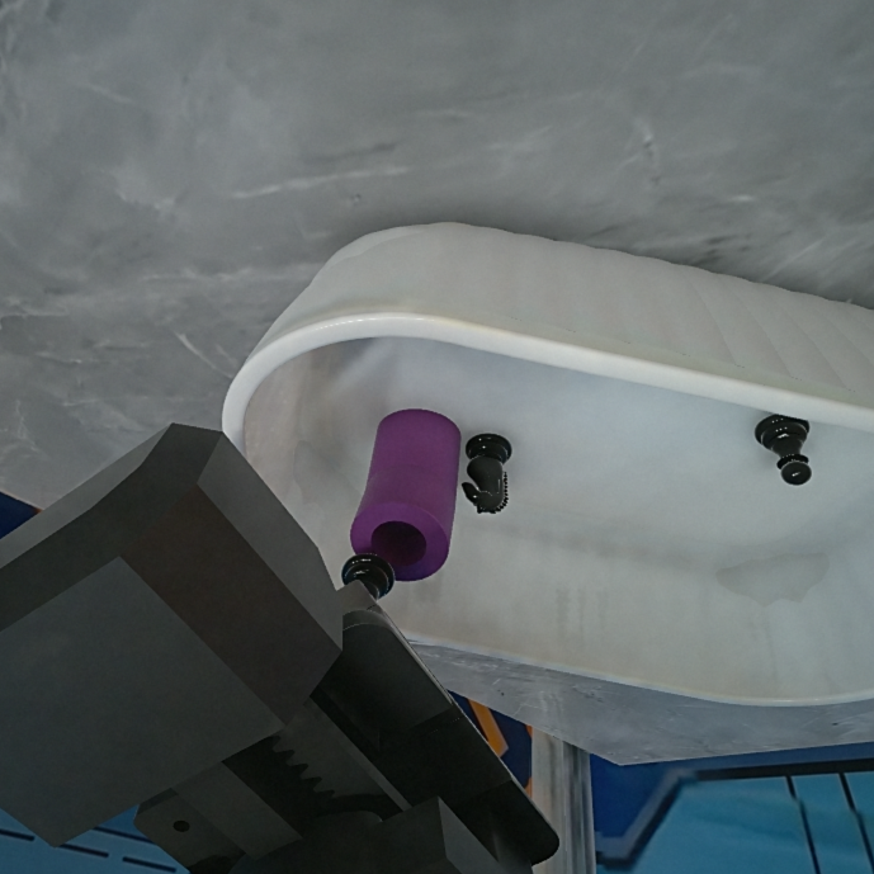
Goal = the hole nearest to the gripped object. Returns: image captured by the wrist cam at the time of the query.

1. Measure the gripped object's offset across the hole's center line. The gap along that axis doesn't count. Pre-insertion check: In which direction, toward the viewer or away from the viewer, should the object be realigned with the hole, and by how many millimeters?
Toward the viewer, 12 mm
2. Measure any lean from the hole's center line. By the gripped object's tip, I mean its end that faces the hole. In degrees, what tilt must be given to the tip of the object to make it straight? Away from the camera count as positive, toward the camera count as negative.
-3°
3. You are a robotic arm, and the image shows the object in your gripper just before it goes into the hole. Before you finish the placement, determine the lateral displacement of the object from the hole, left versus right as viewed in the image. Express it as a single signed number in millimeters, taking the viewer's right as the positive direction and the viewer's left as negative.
-7 mm
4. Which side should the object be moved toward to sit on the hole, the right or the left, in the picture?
right
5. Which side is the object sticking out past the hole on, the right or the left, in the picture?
left
